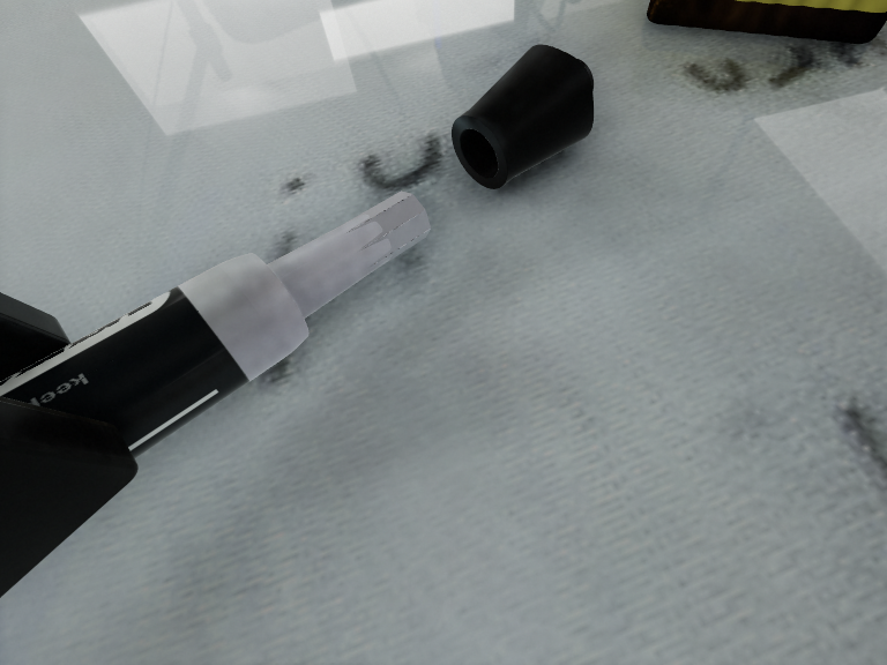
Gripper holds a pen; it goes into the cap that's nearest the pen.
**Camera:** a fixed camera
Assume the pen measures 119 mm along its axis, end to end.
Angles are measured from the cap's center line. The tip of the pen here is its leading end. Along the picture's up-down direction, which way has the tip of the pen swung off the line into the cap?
Downward

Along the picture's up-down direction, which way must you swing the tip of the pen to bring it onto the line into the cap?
Upward

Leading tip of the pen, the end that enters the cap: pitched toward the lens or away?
Away

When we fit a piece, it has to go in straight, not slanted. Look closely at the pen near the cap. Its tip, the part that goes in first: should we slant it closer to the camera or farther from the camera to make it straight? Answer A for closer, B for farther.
A

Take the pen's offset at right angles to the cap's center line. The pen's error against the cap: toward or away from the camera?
Toward

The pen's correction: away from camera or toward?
Away from the camera.

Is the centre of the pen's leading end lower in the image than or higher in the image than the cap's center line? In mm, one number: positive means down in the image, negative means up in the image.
2

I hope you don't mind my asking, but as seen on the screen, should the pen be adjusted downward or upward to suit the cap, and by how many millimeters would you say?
Upward, 2 mm

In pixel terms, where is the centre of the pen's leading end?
[413, 214]

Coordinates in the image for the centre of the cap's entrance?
[478, 154]

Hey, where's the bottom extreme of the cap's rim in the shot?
[493, 176]

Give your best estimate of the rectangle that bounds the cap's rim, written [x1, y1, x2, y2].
[460, 129, 497, 177]

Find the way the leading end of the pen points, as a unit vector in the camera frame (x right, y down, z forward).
[0.72, -0.56, 0.40]

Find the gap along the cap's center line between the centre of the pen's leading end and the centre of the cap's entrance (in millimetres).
19 mm

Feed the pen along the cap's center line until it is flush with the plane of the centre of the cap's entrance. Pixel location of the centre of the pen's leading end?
[488, 157]

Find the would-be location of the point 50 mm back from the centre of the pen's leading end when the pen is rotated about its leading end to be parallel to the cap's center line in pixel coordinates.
[164, 404]

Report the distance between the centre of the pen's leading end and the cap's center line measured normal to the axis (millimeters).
3 mm
